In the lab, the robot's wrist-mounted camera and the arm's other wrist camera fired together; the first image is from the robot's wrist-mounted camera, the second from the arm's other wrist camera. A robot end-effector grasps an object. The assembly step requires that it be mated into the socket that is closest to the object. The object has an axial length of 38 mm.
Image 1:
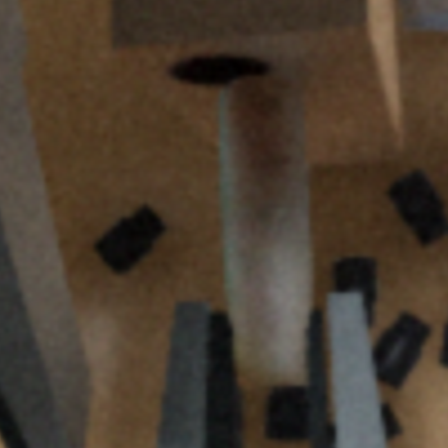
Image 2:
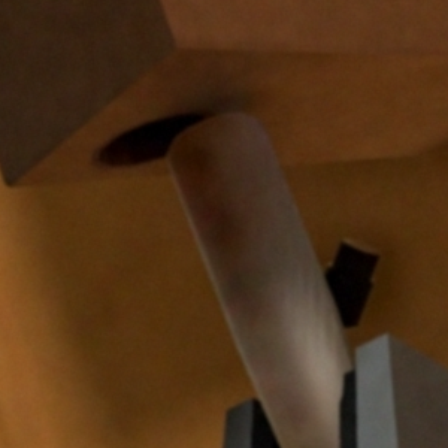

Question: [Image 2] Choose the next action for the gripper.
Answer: Shift the object 6 mm to the left and 1 mm away from the viewer. Then push it straight in.
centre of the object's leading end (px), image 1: (260, 84)
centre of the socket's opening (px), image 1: (219, 71)
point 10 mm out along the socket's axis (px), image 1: (221, 148)
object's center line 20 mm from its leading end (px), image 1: (266, 240)
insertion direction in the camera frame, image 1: [-0.04, -0.95, 0.31]
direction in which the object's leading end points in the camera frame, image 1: [-0.04, -0.96, 0.29]
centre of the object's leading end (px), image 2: (209, 130)
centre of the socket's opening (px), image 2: (155, 140)
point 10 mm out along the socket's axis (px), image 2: (187, 229)
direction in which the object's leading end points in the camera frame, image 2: [-0.37, -0.92, 0.14]
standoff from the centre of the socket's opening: 1 mm
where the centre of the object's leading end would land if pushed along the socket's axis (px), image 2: (206, 121)
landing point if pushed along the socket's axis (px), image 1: (260, 76)
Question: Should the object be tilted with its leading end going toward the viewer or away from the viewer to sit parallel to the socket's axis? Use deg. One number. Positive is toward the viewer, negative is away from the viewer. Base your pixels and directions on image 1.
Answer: -1
